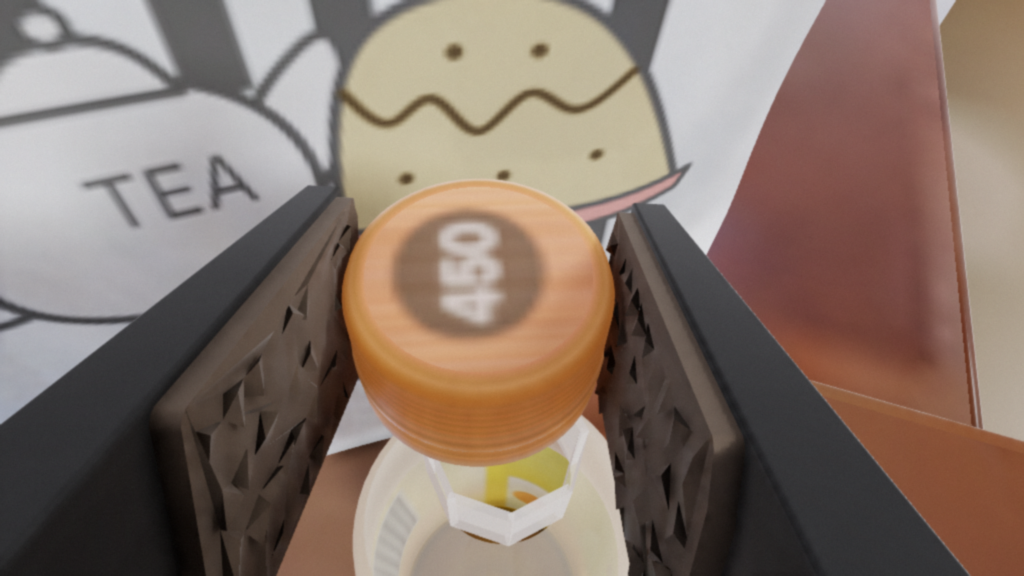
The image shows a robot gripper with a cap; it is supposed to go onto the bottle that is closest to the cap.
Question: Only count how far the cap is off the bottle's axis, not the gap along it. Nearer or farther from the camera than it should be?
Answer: farther

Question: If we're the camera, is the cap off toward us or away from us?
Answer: away from us

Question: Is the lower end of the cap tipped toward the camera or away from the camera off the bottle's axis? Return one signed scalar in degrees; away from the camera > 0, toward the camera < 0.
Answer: -1

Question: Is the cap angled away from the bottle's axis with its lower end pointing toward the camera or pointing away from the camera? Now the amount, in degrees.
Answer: Toward, 1°

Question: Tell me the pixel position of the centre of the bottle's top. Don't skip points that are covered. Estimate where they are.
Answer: (505, 435)

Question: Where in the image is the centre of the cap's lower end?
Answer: (480, 352)

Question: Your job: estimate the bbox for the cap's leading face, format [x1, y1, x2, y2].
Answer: [361, 259, 597, 468]

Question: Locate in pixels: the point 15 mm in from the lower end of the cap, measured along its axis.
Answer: (479, 289)

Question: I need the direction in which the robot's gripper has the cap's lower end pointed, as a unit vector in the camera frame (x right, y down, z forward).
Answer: [-0.04, 0.57, 0.82]

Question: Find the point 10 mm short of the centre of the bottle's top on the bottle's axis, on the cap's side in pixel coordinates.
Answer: (507, 409)

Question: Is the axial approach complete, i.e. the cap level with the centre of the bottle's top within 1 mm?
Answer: No

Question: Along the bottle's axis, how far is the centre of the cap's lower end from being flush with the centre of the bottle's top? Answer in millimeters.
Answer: 20 mm

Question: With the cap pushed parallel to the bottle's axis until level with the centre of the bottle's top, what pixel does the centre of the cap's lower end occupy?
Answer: (480, 412)
